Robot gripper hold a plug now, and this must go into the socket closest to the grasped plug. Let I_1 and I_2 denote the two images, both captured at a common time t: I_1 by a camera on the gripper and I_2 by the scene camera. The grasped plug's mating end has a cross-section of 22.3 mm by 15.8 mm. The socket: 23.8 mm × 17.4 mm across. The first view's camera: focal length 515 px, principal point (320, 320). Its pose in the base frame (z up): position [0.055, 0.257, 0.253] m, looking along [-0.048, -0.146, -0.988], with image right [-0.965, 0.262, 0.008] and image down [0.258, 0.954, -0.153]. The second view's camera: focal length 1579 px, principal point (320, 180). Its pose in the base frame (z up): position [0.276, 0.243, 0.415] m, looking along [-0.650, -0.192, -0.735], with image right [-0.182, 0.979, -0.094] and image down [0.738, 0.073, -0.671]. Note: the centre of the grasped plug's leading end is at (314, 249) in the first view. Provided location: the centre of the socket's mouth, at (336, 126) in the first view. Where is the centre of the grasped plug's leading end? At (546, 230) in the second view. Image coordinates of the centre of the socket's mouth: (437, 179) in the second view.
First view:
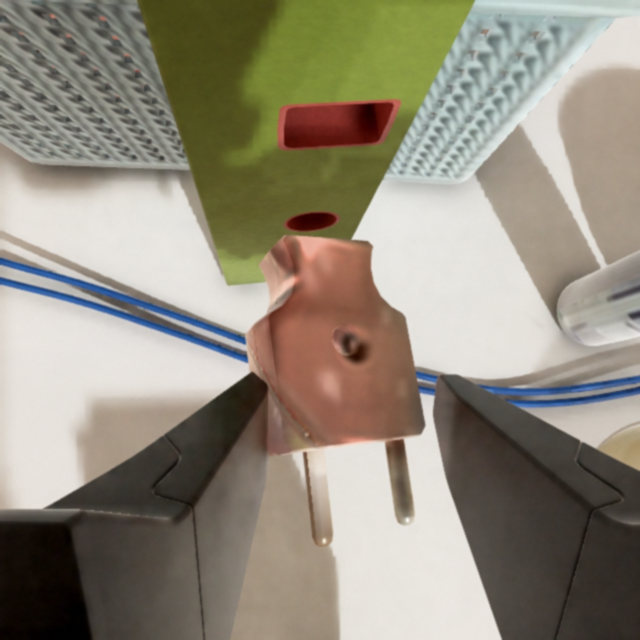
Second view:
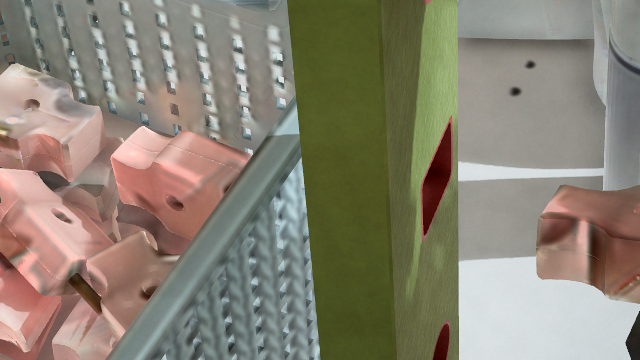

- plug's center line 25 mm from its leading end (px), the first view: (330, 360)
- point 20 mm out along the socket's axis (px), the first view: (347, 210)
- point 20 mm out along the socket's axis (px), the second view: (522, 195)
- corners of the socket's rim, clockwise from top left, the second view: (450, 118), (451, 173), (423, 241), (421, 185)
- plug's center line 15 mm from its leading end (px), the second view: (613, 236)
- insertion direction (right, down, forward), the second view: [-0.94, -0.18, 0.28]
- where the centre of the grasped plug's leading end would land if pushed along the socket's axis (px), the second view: (427, 207)
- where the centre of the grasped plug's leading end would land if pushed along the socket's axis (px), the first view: (299, 132)

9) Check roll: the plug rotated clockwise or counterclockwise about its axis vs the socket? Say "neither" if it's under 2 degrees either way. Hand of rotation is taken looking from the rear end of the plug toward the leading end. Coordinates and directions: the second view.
clockwise

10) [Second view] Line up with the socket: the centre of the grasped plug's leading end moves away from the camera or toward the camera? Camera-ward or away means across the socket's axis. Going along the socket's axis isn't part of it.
away

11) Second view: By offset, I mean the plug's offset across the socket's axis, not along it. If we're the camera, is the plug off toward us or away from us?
toward us

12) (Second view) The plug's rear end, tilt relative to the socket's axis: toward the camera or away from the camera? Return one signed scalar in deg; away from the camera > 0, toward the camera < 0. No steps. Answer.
-5

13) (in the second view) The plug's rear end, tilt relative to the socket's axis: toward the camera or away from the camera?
toward

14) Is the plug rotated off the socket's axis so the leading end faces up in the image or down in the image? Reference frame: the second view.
down

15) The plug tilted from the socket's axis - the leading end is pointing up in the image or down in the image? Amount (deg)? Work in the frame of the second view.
5 degrees down

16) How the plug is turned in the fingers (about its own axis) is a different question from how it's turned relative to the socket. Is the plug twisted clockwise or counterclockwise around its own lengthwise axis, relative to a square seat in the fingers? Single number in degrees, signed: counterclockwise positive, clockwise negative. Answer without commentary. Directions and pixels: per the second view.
-23
